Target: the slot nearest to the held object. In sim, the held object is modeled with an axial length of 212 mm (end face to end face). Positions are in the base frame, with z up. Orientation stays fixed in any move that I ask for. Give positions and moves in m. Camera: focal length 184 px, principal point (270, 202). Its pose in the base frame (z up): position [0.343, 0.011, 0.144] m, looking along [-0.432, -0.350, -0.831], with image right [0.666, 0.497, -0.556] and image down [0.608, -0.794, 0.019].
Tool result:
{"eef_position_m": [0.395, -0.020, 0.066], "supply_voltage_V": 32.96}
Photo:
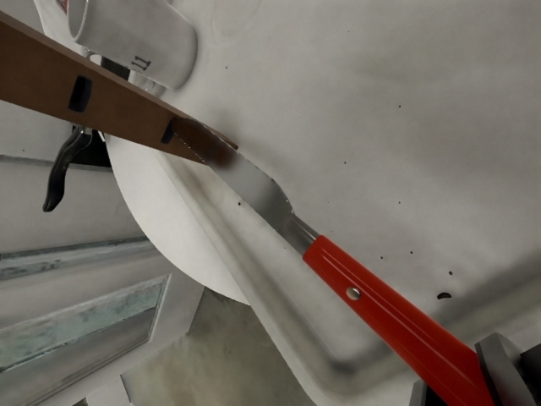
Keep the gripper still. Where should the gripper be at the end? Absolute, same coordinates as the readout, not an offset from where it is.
[0.395, -0.020, 0.066]
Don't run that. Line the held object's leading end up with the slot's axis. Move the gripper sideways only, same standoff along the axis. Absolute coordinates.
[0.395, -0.030, 0.065]
